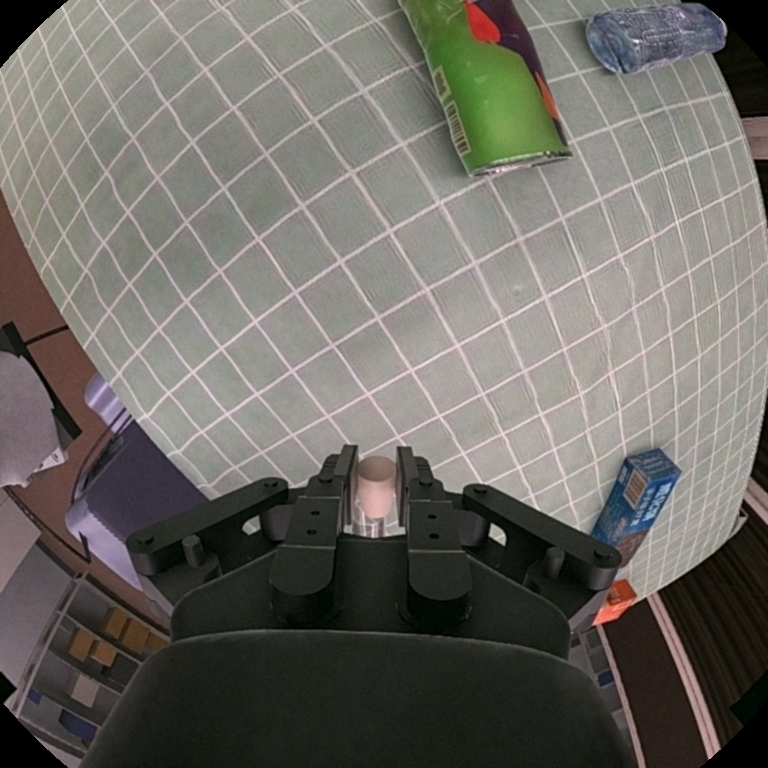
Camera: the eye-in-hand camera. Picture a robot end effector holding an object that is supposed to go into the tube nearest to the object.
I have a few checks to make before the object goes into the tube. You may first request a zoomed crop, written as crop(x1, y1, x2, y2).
crop(320, 450, 420, 550)
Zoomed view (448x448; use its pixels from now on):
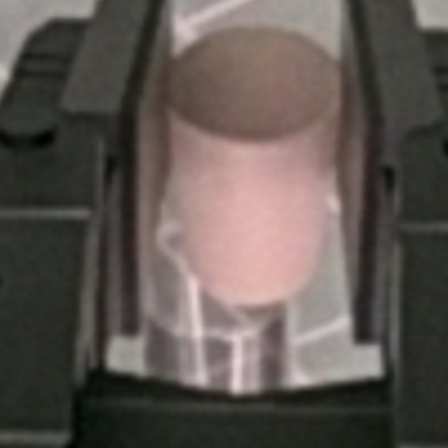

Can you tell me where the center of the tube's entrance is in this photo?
(215, 271)

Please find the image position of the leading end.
(251, 257)

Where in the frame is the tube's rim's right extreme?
(288, 270)

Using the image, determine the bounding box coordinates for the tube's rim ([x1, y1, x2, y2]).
[142, 219, 287, 326]

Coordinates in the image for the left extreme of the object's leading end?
(183, 257)

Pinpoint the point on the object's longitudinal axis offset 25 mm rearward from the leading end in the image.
(254, 100)

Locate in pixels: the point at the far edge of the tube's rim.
(214, 219)

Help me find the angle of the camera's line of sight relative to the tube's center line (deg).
41 degrees

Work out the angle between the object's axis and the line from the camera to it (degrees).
42 degrees

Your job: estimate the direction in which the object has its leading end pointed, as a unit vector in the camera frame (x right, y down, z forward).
[-0.03, 0.88, 0.47]

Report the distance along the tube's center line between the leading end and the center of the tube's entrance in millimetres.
4.5 mm

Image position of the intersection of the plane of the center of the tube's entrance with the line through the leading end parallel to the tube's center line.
(251, 282)

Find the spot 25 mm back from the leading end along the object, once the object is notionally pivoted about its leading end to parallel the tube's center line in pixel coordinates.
(250, 99)

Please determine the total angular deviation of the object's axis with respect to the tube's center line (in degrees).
1 degree
